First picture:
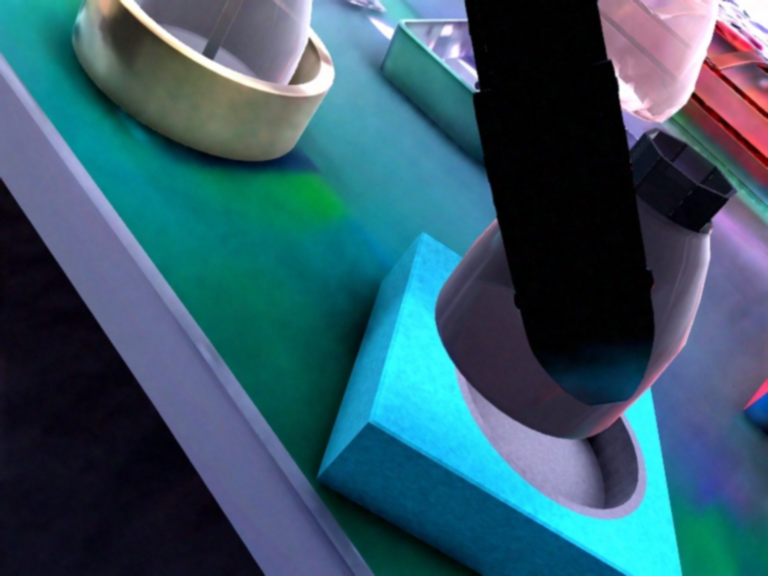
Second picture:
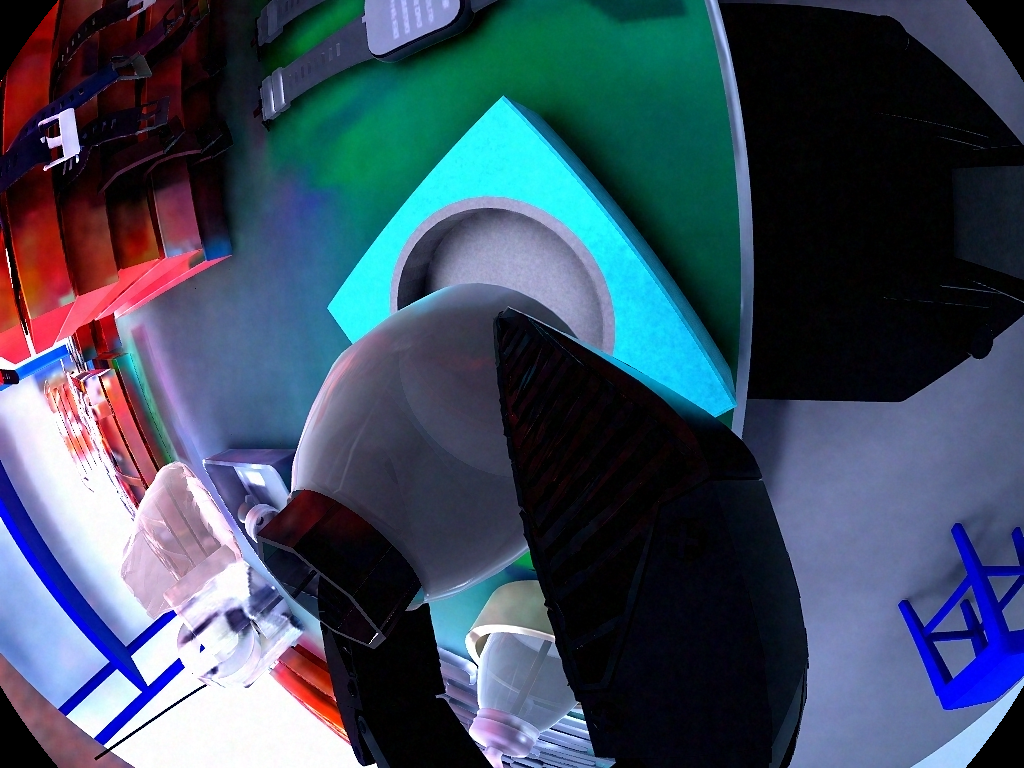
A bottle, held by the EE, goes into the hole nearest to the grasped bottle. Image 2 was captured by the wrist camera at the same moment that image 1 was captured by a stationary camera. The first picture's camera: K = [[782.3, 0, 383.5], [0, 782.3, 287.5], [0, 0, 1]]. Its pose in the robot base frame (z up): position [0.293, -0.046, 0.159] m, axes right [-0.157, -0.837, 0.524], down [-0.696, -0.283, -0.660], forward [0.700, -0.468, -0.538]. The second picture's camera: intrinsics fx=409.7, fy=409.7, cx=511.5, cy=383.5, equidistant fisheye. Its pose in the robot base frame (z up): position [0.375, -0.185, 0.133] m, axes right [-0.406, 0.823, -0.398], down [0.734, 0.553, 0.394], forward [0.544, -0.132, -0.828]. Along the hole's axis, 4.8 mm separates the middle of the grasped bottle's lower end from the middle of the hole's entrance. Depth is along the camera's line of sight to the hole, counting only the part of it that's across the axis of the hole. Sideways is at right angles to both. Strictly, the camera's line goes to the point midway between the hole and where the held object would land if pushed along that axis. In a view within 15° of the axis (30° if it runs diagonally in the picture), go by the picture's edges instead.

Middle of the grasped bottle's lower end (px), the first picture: [522, 355]
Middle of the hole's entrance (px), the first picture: [552, 410]
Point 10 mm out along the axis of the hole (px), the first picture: [573, 391]
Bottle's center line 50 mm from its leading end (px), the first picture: [621, 242]
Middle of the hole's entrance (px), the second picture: [488, 324]
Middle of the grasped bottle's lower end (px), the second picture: [491, 389]
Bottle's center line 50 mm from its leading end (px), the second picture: [400, 496]
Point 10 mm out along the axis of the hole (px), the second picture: [472, 334]
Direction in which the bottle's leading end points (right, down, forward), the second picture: [0.35, -0.45, 0.82]
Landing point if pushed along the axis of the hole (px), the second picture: [498, 383]
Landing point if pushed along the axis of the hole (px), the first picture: [513, 364]
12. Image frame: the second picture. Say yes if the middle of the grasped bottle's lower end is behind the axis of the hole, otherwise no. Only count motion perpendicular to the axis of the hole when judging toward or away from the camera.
Yes
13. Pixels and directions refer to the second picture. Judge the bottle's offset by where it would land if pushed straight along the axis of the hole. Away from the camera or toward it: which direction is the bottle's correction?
Toward the camera.
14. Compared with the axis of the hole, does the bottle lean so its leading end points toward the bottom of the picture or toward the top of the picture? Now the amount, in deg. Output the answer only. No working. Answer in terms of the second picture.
Up, 4 degrees
